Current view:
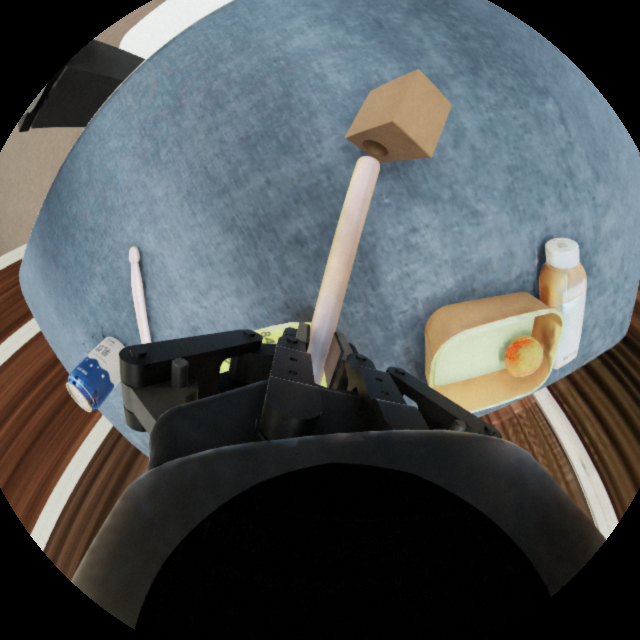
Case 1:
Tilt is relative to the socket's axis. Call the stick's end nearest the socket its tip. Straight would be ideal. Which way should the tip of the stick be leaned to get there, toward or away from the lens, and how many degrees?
Toward the lens, 6°
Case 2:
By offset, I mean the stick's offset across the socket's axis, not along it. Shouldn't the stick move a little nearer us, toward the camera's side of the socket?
Yes
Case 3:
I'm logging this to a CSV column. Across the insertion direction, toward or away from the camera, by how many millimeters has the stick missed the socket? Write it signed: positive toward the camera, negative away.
-3
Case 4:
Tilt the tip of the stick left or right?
Right
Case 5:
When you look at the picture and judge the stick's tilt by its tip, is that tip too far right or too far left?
The tip is too far left.
